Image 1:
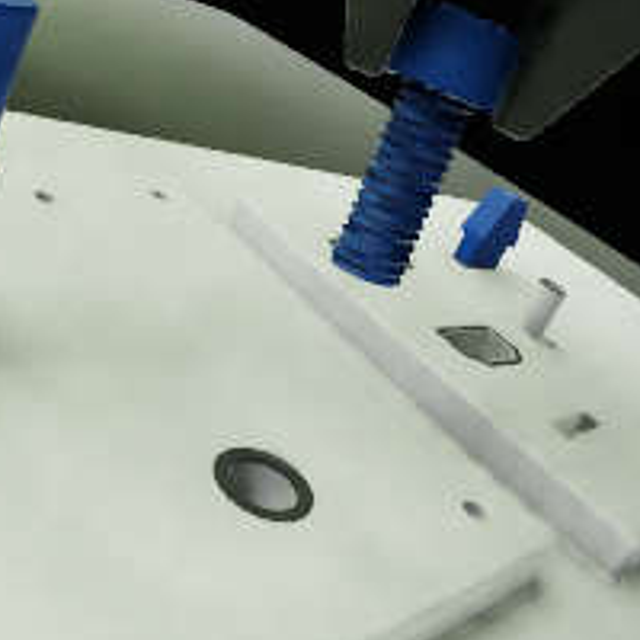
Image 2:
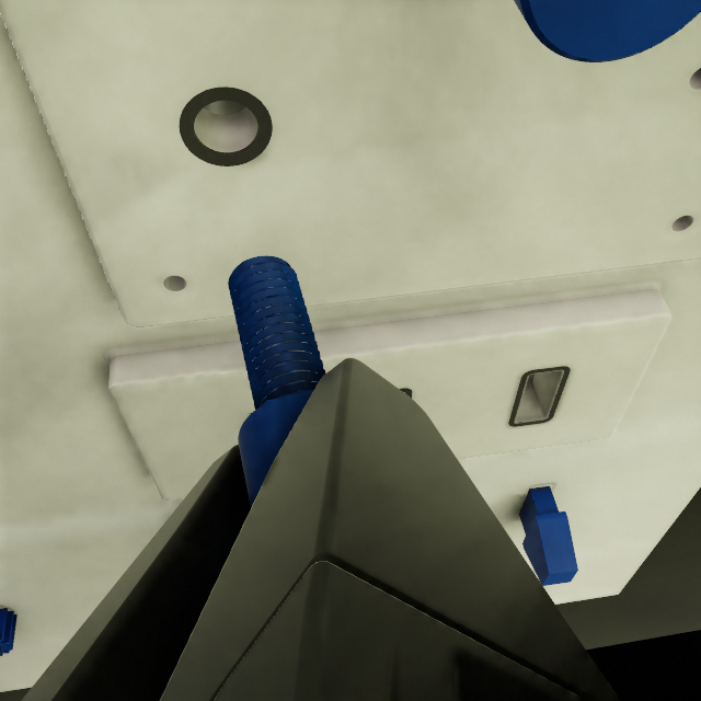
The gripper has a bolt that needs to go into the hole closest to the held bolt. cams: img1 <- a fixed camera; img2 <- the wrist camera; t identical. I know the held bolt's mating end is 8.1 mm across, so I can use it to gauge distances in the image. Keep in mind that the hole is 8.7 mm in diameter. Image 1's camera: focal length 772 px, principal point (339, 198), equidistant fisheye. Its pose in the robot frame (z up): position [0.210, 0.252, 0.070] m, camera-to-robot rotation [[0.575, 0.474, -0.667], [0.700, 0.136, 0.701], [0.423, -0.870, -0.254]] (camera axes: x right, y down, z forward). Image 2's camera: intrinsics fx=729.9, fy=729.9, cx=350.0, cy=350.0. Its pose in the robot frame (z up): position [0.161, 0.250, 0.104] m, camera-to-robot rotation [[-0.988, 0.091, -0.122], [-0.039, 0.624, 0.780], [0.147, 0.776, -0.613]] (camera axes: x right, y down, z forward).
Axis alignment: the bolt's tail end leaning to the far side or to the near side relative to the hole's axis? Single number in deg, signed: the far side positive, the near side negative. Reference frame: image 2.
1
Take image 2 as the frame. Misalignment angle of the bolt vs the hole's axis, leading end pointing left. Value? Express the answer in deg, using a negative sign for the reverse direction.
6
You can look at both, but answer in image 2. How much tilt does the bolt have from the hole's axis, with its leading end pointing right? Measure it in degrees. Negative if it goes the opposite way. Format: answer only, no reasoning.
-6
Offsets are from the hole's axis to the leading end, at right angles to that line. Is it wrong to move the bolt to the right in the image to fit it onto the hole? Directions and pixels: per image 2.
Yes
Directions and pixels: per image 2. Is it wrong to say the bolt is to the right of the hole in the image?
No
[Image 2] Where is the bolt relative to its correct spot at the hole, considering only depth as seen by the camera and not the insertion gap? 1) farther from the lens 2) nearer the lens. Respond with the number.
1
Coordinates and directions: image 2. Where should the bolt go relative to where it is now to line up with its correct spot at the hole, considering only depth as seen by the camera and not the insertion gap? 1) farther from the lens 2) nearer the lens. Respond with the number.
2
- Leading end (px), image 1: (364, 270)
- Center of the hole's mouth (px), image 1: (264, 483)
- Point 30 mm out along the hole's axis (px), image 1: (378, 268)
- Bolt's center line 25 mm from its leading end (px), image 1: (456, 50)
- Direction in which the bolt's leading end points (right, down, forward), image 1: [-0.38, 0.91, 0.16]
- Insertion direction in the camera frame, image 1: [-0.42, 0.87, 0.25]
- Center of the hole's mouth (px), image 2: (226, 128)
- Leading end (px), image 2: (262, 280)
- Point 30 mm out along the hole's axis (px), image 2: (237, 284)
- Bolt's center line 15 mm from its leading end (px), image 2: (288, 382)
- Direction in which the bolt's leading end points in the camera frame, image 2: [-0.25, -0.78, 0.57]
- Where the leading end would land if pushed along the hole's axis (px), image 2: (247, 137)
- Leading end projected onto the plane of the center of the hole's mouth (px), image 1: (262, 465)
